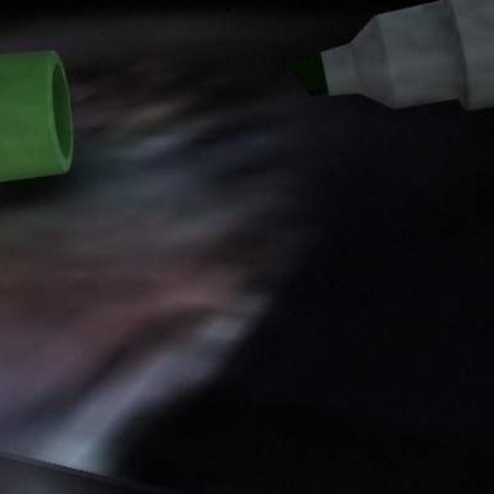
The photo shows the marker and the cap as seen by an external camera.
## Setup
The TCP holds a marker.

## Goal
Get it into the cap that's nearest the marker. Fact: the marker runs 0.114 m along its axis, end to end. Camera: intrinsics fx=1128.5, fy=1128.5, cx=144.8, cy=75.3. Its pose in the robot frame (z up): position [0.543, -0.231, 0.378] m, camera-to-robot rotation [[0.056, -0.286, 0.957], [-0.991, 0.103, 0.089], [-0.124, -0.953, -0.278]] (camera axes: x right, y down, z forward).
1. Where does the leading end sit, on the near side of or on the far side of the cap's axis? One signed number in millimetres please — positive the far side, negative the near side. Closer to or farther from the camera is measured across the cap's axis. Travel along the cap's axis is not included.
-1.6

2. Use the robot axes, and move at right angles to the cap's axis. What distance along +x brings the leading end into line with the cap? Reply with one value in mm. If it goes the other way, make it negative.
1.1

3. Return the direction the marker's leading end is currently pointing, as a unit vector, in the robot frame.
[0.03, 0.99, -0.11]

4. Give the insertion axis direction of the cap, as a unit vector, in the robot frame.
[0.00, 1.00, 0.00]

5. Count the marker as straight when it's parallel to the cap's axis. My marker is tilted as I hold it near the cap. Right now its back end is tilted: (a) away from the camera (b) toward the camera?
b

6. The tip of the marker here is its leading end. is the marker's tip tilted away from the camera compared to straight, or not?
yes

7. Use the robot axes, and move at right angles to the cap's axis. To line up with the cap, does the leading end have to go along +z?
No

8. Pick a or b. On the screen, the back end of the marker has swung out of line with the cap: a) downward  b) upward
b

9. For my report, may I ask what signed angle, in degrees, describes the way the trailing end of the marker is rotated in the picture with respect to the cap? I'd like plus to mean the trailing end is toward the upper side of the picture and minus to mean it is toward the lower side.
+5°

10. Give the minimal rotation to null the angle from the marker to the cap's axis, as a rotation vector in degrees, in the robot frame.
[6, 0, 2]

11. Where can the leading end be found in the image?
(291, 76)

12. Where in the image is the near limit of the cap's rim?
(53, 112)

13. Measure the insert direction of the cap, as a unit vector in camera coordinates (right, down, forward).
[-0.99, 0.11, 0.09]

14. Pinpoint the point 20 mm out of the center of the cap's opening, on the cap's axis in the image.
(204, 96)

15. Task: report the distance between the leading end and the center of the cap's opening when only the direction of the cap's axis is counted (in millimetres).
32.0 mm

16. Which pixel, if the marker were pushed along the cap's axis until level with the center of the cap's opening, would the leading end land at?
(58, 101)

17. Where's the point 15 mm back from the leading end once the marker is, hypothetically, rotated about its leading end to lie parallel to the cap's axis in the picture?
(403, 64)
